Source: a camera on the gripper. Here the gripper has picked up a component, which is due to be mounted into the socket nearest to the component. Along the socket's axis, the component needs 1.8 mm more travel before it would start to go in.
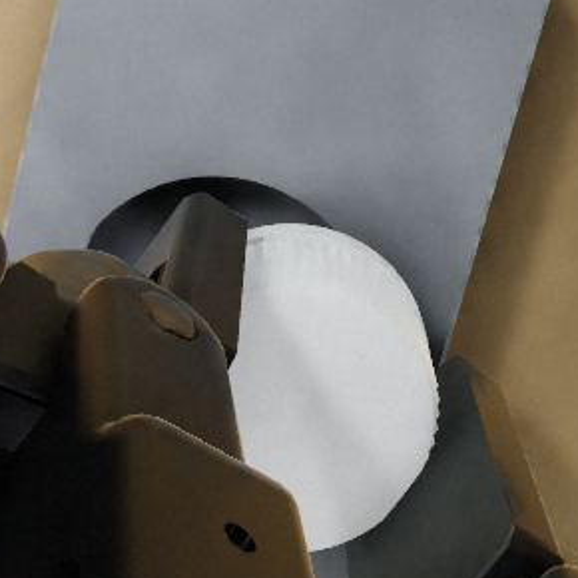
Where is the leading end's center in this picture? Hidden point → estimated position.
[288, 355]

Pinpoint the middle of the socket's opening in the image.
[215, 331]

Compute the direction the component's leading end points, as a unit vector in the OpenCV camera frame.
[-0.06, -0.18, 0.98]

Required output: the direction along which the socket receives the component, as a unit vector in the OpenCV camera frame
[0.02, -0.14, 0.99]

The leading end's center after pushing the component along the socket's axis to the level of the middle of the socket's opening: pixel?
[289, 349]

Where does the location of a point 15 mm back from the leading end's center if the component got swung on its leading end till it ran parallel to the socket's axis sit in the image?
[279, 408]

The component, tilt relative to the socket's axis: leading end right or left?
Left

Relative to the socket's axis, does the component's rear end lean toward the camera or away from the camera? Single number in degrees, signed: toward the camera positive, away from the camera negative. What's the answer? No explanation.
-1

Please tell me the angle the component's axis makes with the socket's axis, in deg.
5 degrees

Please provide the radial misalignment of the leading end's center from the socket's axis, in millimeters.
8.8 mm
